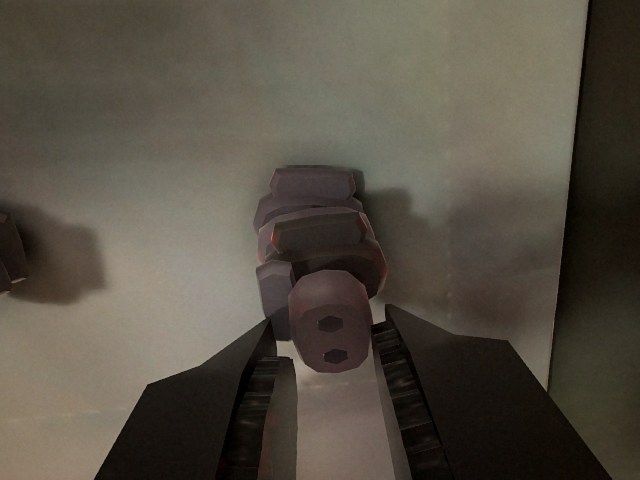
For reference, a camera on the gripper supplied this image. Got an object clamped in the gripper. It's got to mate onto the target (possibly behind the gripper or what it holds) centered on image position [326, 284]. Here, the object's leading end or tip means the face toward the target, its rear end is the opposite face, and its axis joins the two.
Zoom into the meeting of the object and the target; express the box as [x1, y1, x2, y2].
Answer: [210, 190, 440, 420]
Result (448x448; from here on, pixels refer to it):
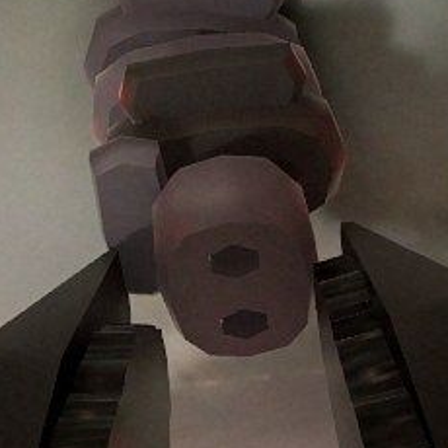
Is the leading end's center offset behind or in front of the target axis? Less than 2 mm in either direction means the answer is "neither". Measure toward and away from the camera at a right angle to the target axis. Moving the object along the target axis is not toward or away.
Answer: Behind
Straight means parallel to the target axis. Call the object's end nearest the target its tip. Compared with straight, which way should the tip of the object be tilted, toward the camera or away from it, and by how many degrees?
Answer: Away from the camera, 13°
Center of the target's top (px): (226, 184)
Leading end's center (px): (232, 227)
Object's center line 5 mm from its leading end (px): (237, 273)
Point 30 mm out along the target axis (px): (255, 446)
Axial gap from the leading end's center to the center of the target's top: 0.26 cm
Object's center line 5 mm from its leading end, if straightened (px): (237, 264)
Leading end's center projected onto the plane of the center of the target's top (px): (230, 210)
